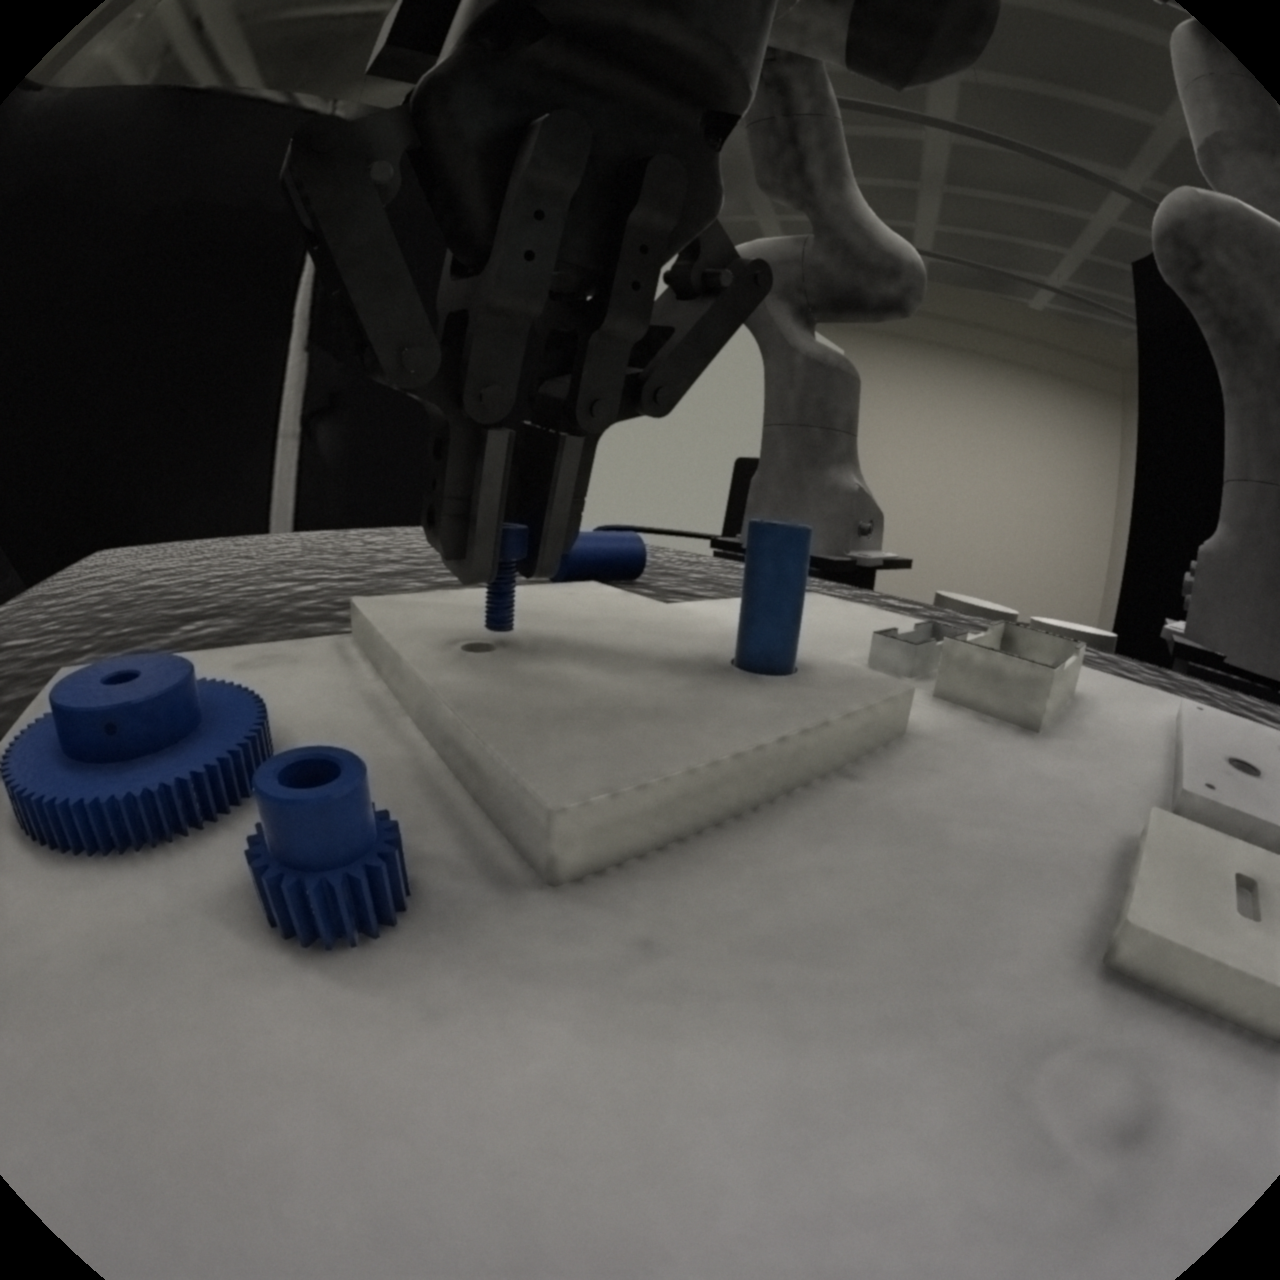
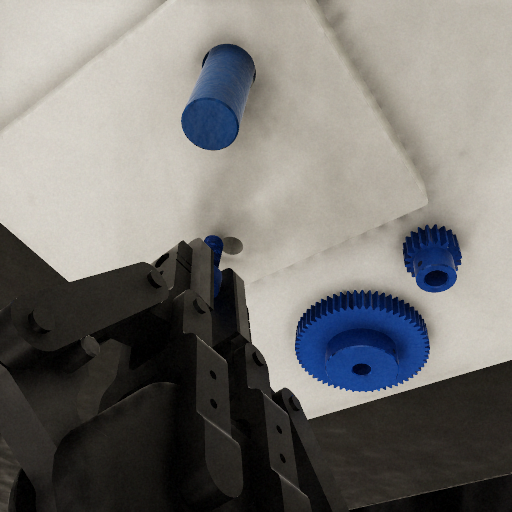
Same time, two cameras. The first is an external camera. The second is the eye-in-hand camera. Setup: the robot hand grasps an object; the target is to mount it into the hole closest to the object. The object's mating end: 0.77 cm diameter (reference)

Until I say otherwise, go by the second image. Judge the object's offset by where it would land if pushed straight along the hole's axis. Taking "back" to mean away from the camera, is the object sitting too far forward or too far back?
too far forward

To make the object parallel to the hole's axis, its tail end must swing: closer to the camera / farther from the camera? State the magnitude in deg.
farther, 2°

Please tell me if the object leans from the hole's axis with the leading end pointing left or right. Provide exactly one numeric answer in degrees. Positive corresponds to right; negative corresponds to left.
0

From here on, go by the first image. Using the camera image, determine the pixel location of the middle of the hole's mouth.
[478, 646]

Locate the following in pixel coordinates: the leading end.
[499, 628]

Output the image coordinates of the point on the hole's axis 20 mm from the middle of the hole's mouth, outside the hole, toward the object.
[479, 567]

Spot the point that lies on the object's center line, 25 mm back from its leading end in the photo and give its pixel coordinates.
[503, 531]

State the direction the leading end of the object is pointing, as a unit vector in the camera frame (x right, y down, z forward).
[-0.10, 0.96, 0.27]

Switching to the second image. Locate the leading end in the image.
[213, 243]

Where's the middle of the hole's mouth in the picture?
[231, 246]

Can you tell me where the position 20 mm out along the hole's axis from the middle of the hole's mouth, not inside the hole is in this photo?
[223, 280]

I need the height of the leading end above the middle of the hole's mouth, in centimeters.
0.34 cm

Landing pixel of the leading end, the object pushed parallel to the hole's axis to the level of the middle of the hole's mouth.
[215, 237]

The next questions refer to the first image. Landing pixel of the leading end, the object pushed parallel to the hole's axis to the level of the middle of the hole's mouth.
[499, 641]
